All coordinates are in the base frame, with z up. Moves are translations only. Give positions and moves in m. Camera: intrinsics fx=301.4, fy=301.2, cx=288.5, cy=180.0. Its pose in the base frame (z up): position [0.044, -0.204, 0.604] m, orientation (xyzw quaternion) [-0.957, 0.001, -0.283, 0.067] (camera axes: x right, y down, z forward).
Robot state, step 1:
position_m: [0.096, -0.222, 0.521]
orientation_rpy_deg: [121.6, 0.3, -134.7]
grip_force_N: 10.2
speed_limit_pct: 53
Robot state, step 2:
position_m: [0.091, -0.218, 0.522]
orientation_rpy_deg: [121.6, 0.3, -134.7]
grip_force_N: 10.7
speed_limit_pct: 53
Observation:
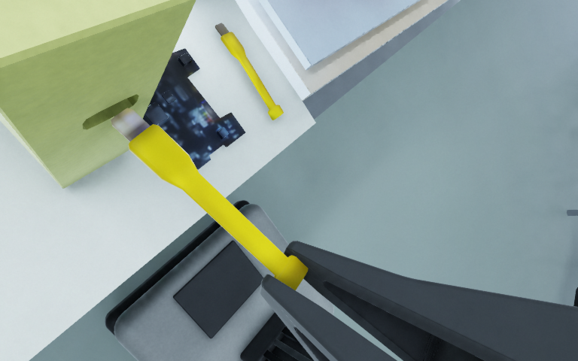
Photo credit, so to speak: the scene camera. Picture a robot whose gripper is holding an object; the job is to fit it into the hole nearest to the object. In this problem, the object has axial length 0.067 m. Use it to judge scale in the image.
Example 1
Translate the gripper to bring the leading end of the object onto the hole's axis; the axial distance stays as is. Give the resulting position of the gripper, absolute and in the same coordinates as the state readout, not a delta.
[0.091, -0.218, 0.519]

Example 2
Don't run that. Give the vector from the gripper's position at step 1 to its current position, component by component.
[-0.005, 0.004, 0.001]
